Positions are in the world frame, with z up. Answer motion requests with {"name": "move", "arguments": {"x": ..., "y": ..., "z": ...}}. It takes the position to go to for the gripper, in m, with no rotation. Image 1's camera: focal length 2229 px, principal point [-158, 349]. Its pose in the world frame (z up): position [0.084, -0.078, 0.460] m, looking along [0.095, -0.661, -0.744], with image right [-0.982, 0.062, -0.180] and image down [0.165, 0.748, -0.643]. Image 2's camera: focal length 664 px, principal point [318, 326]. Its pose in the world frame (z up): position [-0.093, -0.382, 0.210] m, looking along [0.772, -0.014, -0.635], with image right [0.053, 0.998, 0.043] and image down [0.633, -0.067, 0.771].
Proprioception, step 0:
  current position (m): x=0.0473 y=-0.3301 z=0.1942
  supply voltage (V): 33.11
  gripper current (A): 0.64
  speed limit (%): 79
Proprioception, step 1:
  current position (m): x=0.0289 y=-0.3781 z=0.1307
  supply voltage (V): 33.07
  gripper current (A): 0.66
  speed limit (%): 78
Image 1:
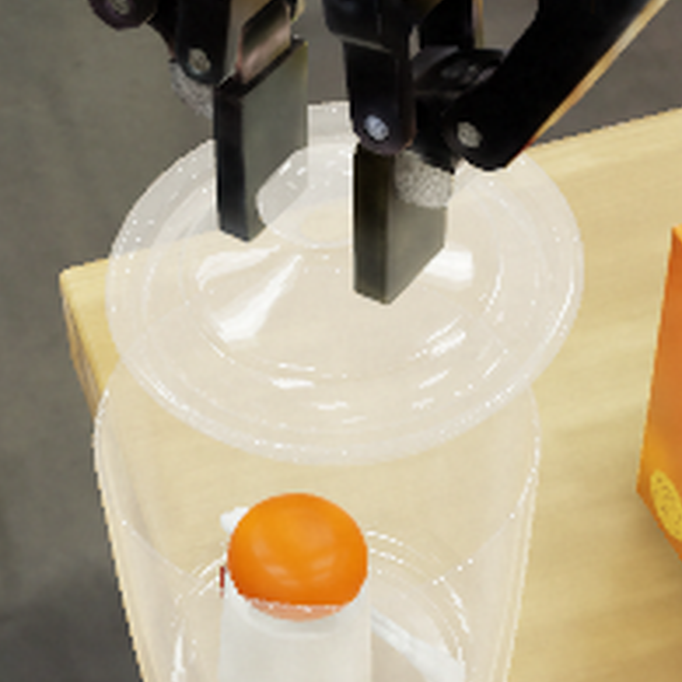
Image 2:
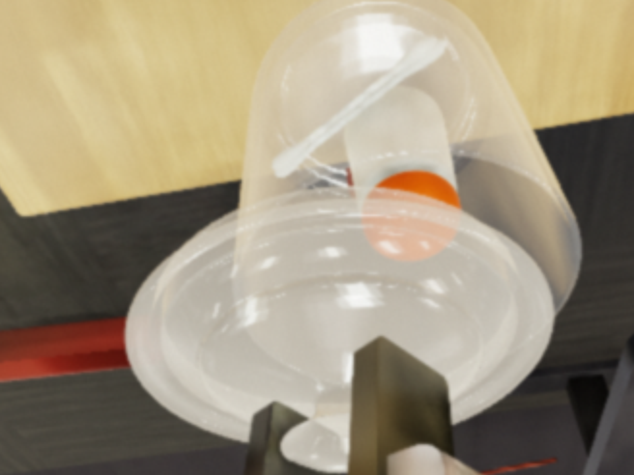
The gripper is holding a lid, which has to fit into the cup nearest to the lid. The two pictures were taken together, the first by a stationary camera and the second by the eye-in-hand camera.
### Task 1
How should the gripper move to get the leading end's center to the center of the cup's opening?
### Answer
{"name": "move", "arguments": {"x": 0.0388, "y": -0.3597, "z": 0.1149}}
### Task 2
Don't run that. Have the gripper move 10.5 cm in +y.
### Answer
{"name": "move", "arguments": {"x": 0.0289, "y": -0.2731, "z": 0.1307}}
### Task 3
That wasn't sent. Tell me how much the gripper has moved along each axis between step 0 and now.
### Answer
x=-0.0184 y=-0.0480 z=-0.0635
